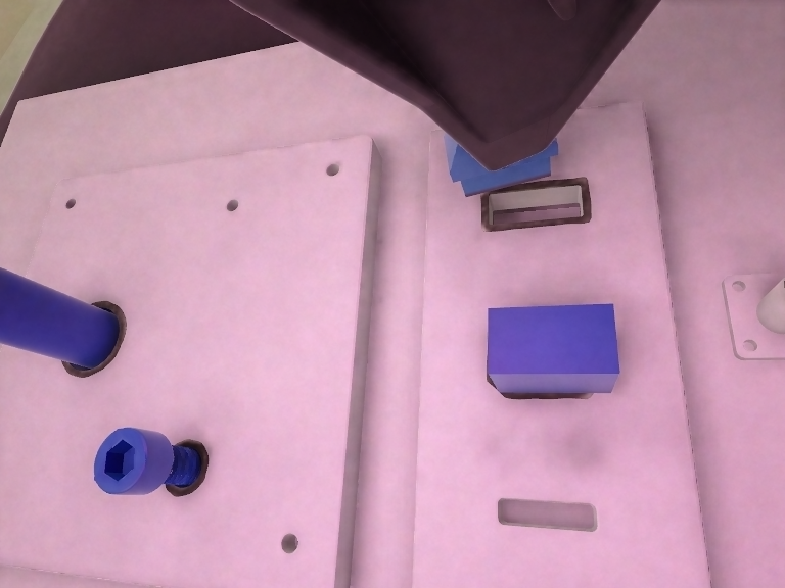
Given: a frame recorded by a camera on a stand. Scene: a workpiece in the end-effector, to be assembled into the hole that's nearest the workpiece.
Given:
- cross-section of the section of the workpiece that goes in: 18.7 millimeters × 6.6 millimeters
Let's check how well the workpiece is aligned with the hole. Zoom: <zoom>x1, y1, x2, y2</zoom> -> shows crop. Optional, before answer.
<zoom>430, 90, 650, 310</zoom>
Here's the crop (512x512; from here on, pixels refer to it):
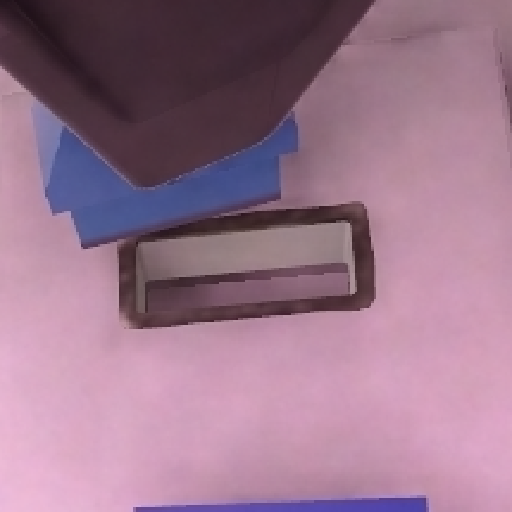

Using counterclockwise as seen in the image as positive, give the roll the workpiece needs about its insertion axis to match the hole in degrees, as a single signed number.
-10

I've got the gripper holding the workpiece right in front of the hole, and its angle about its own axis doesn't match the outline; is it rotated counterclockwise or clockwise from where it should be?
It's rotated 10° counterclockwise from where it should be.

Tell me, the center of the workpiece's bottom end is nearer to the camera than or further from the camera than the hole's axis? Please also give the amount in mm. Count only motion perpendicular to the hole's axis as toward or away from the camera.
4.6 mm further

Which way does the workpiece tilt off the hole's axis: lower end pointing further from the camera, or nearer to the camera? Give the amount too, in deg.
1 degree nearer

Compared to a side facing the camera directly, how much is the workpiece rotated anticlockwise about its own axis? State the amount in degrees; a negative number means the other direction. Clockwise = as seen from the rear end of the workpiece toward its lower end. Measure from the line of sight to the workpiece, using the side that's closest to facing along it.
2

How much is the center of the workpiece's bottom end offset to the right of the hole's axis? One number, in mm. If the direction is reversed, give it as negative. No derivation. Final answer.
-5.4
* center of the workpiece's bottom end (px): [174, 197]
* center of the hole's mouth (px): [241, 265]
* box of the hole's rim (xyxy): [134, 215, 358, 314]
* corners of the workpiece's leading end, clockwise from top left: [72, 195], [266, 143], [282, 199], [82, 250]
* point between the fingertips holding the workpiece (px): [197, 100]
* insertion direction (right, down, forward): [0.29, 0.35, 0.89]
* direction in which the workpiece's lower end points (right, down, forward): [0.29, 0.37, 0.88]
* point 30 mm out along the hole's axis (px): [223, 63]
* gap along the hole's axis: 6.7 mm
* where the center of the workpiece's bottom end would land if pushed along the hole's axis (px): [180, 234]
